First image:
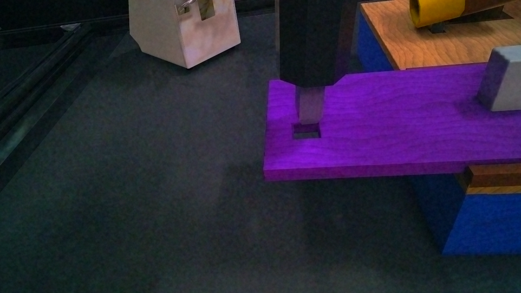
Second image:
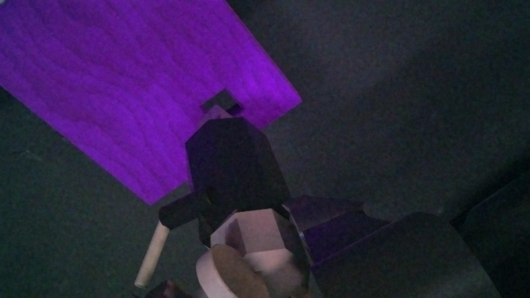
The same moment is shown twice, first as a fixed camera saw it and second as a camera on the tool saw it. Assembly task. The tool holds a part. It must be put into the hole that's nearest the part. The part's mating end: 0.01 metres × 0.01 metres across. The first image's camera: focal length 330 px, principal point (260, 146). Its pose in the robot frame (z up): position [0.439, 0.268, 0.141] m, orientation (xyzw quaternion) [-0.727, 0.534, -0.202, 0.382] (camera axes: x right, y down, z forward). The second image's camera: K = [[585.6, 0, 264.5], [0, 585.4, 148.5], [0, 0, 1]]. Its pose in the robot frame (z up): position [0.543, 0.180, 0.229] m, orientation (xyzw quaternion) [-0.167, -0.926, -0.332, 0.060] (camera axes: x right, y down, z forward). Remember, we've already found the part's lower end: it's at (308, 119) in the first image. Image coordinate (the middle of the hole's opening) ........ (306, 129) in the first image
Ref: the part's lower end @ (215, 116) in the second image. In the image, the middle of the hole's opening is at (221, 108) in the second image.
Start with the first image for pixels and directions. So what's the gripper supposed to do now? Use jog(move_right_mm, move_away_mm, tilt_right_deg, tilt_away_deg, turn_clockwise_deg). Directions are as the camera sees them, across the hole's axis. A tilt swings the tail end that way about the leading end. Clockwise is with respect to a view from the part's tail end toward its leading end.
jog(-0.9, -2.8, -4, 2, 9)

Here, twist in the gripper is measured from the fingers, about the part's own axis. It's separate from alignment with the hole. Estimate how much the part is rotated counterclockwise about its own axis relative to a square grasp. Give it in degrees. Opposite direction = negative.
14
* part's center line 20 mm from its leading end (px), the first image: (310, 79)
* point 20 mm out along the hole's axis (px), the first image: (304, 89)
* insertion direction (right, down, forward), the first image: [0.11, 0.77, 0.63]
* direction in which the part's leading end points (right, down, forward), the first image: [0.05, 0.75, 0.66]
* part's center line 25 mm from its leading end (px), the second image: (226, 154)
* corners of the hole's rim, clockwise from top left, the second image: (198, 107), (225, 88), (243, 109), (218, 127)
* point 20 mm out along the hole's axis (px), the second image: (231, 140)
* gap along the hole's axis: 4 mm
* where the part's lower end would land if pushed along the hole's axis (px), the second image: (213, 110)
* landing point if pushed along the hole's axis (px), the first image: (308, 125)
